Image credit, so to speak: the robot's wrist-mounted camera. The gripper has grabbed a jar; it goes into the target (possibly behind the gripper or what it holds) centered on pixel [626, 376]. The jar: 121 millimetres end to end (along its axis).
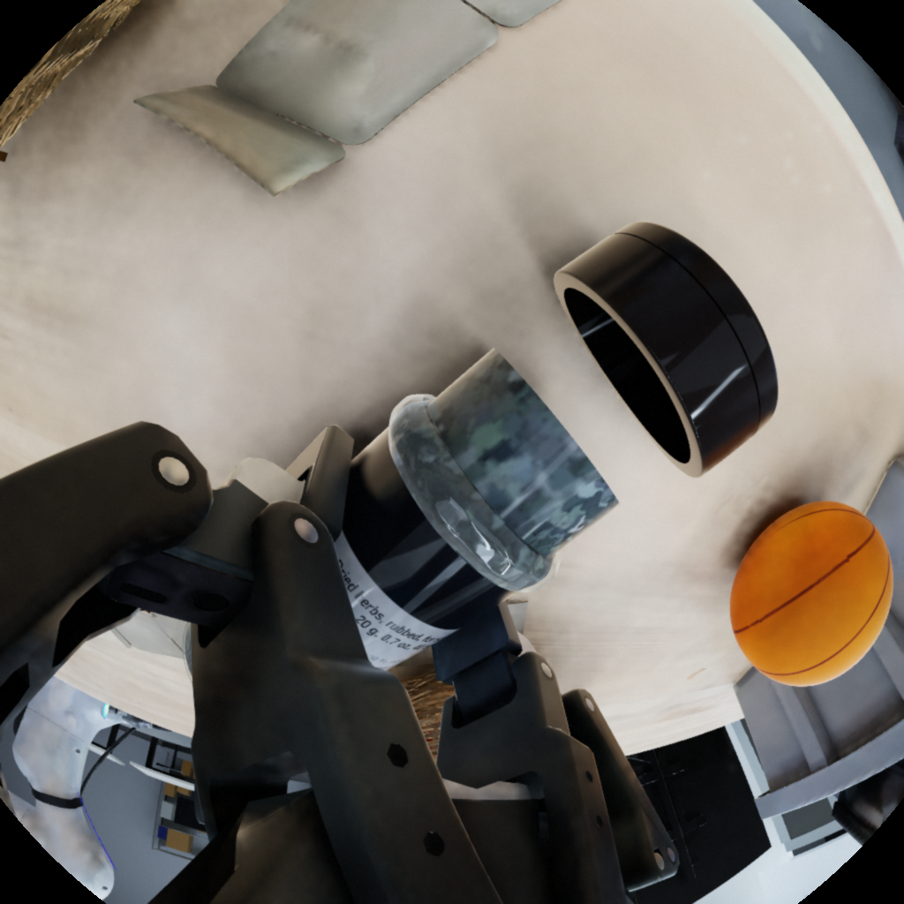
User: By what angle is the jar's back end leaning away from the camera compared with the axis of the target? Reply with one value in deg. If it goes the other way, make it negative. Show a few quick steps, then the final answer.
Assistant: If it were straight, the jar would be seen about 91° from end-on
It's seen about 88° from end-on
Its back end leans 91 - 88 = 3° nearer to the camera, so its leading end points further from the camera
So: -3
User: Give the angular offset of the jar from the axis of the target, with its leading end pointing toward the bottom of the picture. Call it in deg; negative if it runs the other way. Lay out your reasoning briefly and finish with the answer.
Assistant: Leading end at (557, 425)
50 mm back along its center line: (386, 560)
If it were straight, that would be at (381, 544)
The difference has a component of 16.1 px toward the bottom of the picture
At about 4.14 px/mm, that's 16.1 / 4.14 = 3.9 mm
Its back end leans asin(3.9 / 50) = 4° that way, so its leading end points toward the top of the picture
So: -4
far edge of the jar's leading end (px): (555, 426)
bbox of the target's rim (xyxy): [564, 287, 690, 462]
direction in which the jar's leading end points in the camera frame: [0.75, -0.63, -0.22]
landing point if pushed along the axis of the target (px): (624, 377)
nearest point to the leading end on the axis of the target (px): (557, 425)
